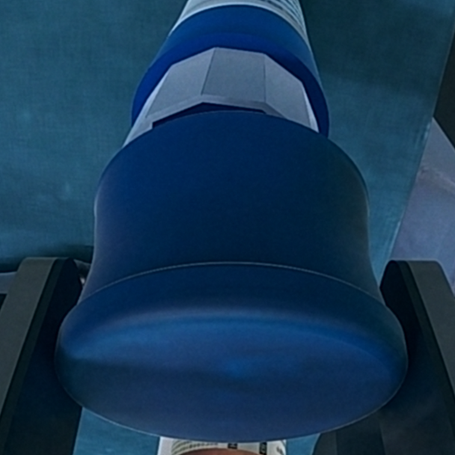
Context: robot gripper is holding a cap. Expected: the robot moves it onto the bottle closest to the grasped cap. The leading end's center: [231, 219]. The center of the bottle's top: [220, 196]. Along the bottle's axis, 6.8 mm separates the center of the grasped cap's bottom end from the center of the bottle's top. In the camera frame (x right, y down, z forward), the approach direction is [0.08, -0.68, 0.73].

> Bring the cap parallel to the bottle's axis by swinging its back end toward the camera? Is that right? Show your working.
Leading end at [231, 219]
30 mm back along its center line: [230, 385]
If it were straight, that would be at [218, 359]
The difference has a component of 30.0 px away from the camera
At about 4.48 px/mm, that's 30.0 / 4.48 = 6.7 mm
Its back end leans asin(6.7 / 30) = 13° that way, so its leading end points toward the camera
=> yes
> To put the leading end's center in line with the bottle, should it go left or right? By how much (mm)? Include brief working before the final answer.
Leading end at [231, 219], bottle at [220, 196]
Gap along the axis ≈ 6.8 mm
Pushed straight on, it lands at [233, 198]
Its miss has a component of 13.5 px right
Scale that way ≈ 5.52 px/mm
Offset = 13.5 / 5.52 = 2.4 mm
=> 2.4 mm left
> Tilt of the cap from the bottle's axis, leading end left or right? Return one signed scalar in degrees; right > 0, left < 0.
-4
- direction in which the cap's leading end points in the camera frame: [0.02, -0.83, 0.56]
